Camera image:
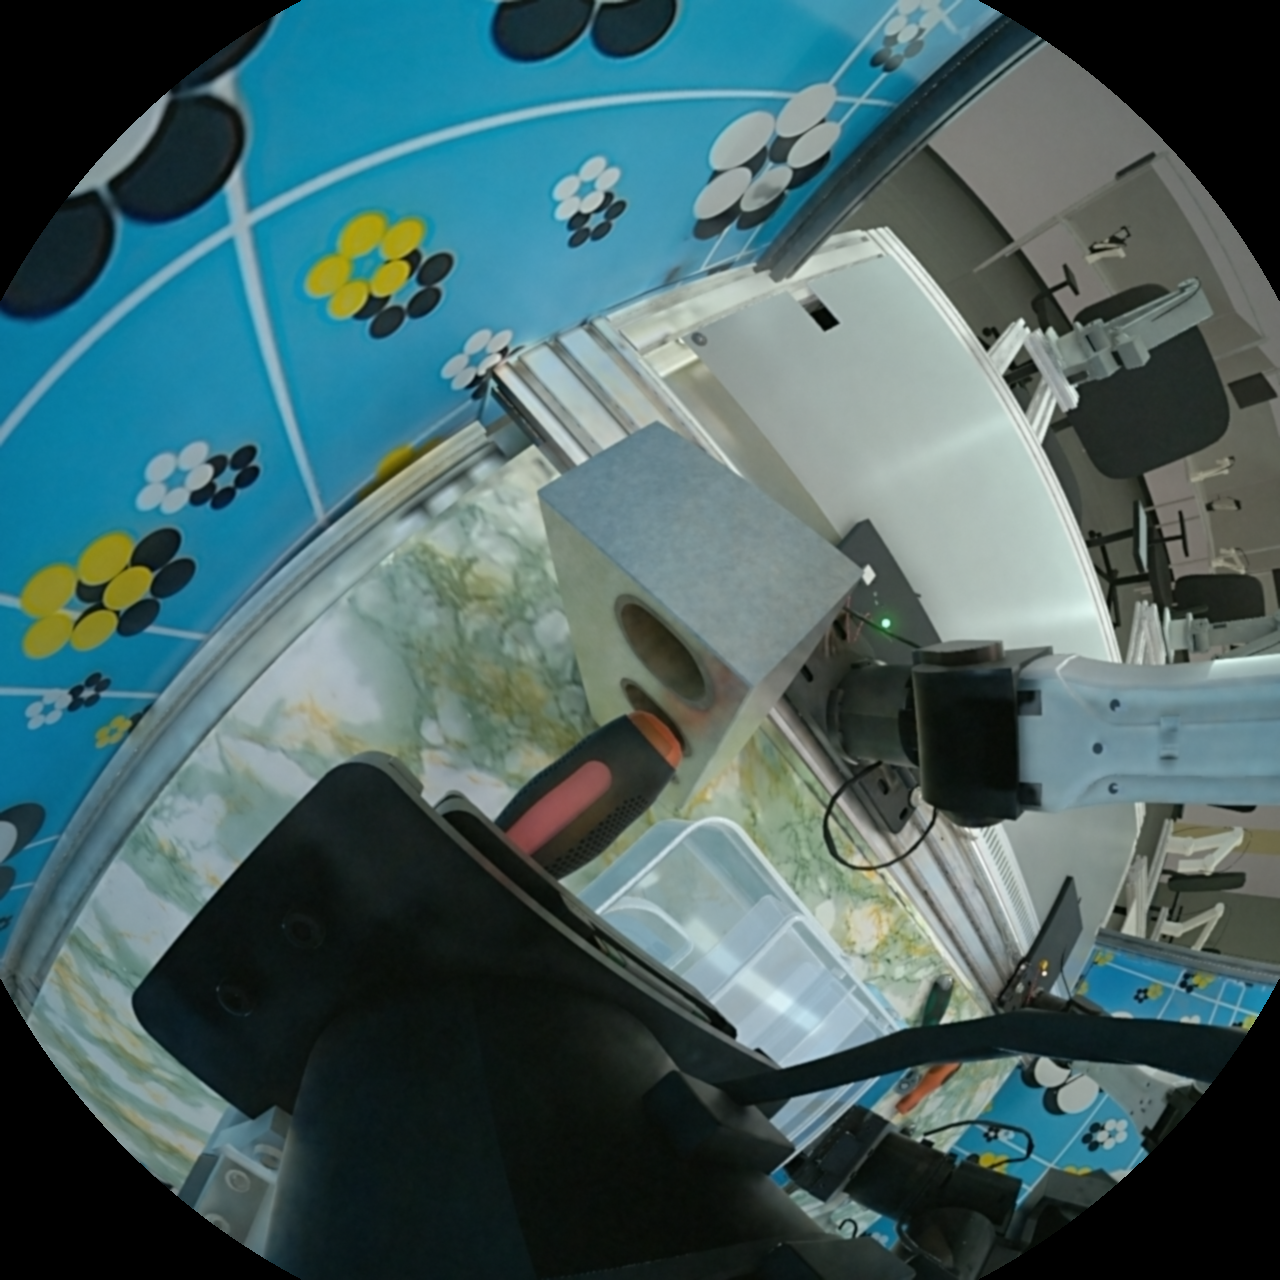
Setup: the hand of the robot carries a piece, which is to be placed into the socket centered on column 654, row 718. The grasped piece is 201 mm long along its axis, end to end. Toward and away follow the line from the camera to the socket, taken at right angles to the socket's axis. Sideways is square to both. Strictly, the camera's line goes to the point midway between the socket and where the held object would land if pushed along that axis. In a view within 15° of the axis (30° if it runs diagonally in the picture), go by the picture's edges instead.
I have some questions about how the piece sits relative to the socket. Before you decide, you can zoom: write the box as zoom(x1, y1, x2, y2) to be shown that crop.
zoom(450, 590, 810, 950)
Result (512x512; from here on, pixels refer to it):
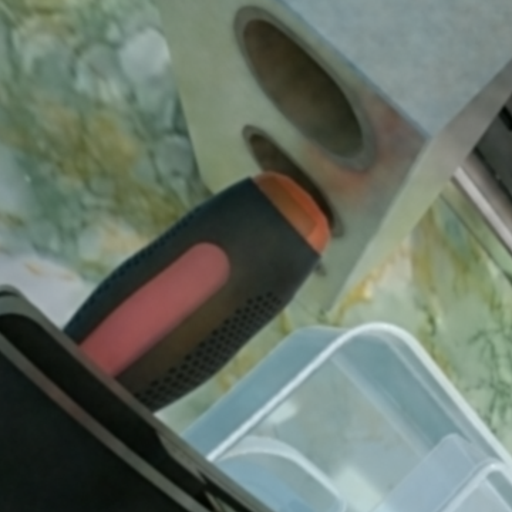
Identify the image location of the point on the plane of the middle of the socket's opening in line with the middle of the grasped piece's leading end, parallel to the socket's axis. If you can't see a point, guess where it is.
x=321, y=184
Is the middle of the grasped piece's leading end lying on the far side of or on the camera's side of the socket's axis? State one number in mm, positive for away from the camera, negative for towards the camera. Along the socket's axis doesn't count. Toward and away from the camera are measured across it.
-18.5
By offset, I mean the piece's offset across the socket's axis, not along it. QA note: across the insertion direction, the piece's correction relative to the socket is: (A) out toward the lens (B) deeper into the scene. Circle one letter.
B
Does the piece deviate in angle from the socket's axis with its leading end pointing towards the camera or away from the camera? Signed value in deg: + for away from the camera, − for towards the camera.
-12
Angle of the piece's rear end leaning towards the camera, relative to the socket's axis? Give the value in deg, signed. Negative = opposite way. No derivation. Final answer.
-12
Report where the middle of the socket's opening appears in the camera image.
x=291, y=182
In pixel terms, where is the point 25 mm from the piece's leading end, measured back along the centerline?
x=218, y=275
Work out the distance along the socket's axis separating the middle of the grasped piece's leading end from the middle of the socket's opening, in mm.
3.5
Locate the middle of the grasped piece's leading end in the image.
x=309, y=195
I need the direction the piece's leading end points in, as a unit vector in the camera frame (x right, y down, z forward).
[0.75, -0.66, 0.11]
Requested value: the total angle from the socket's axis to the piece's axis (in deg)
12
